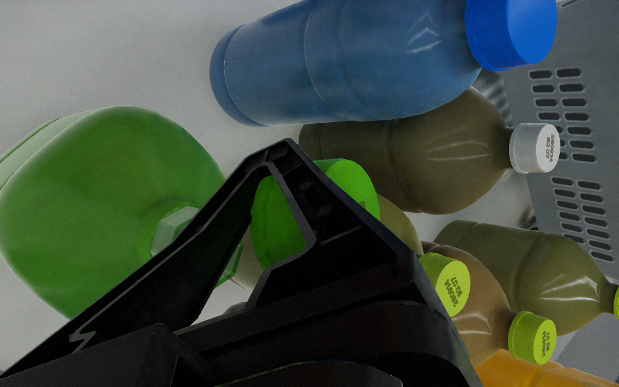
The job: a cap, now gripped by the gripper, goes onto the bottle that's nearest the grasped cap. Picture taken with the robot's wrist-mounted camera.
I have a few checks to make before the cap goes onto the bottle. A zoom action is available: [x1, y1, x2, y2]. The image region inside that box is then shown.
[100, 70, 390, 360]
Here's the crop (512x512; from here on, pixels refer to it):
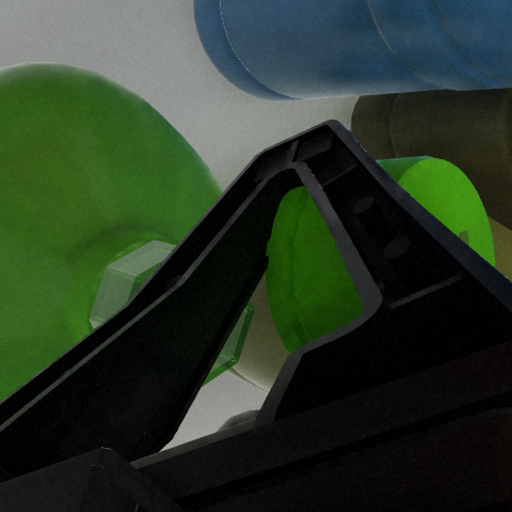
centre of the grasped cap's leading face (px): (341, 269)
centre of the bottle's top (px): (189, 320)
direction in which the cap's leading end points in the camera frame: [-0.80, 0.06, 0.60]
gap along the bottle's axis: 34.4 mm
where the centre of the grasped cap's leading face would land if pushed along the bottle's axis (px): (232, 246)
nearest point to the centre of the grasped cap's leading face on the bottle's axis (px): (292, 362)
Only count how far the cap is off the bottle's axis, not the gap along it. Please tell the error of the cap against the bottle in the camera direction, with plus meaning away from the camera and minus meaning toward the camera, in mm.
+3.6 mm
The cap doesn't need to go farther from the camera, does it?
No, it doesn't.
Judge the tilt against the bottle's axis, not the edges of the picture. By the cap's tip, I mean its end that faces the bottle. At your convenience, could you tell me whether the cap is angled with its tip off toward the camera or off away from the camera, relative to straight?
Toward
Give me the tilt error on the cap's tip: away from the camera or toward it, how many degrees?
Toward the camera, 13°
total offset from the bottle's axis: 15.3 mm
